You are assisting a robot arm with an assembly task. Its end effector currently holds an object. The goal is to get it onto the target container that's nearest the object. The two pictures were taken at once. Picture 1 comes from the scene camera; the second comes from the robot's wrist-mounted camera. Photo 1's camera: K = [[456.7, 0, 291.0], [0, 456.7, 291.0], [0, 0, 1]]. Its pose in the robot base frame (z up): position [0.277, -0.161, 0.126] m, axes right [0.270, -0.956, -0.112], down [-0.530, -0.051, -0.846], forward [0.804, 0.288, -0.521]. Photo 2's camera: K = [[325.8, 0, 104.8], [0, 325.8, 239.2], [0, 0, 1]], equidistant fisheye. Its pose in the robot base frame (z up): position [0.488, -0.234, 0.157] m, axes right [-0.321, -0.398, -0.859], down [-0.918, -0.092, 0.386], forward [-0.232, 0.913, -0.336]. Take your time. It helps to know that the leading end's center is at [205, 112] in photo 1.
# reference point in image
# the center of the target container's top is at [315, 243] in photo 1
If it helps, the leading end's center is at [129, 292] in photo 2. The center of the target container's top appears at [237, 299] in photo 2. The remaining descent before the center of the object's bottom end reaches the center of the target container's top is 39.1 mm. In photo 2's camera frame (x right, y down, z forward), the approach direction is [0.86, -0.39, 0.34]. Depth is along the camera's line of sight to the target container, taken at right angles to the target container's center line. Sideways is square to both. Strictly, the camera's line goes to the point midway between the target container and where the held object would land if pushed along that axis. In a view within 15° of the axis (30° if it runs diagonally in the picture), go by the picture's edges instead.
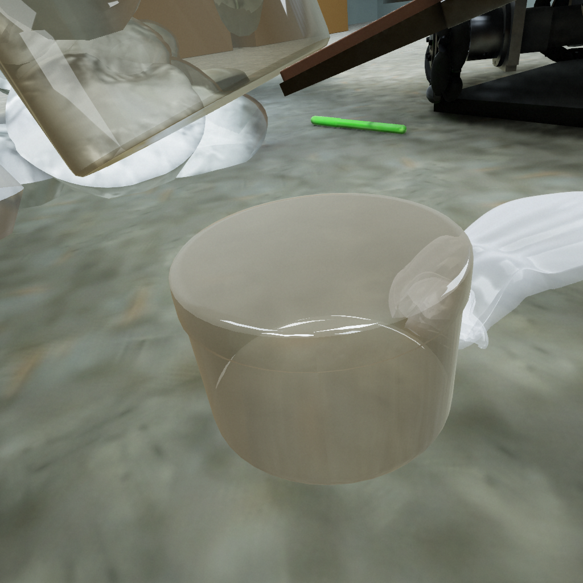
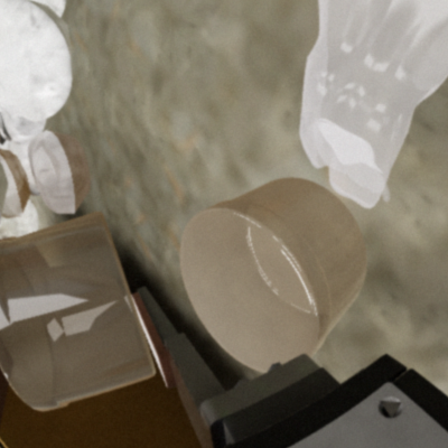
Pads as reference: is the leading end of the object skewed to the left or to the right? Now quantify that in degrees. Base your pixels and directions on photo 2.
Right, 88.8°
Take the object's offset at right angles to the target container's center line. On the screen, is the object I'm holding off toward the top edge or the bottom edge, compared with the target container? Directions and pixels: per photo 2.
top
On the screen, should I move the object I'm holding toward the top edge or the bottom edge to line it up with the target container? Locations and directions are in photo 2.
bottom
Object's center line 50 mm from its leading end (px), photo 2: [40, 321]
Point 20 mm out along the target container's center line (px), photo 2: [208, 319]
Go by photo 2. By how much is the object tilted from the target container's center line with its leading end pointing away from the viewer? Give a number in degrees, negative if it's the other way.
-17.7
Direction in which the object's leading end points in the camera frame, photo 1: [0.44, 0.82, 0.38]
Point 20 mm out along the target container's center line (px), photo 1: [309, 183]
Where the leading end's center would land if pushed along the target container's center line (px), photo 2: [186, 261]
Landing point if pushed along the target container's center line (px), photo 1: [227, 224]
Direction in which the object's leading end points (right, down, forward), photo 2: [0.95, -0.32, -0.01]
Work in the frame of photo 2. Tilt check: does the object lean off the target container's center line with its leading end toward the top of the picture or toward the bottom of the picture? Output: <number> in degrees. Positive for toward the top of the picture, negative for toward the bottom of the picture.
-11.0
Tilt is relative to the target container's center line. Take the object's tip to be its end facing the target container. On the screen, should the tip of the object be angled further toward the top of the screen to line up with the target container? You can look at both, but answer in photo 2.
Yes
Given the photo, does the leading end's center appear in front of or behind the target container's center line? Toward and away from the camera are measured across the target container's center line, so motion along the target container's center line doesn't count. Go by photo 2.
Behind
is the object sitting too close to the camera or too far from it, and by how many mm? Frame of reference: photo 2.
too far from the camera, 24 mm
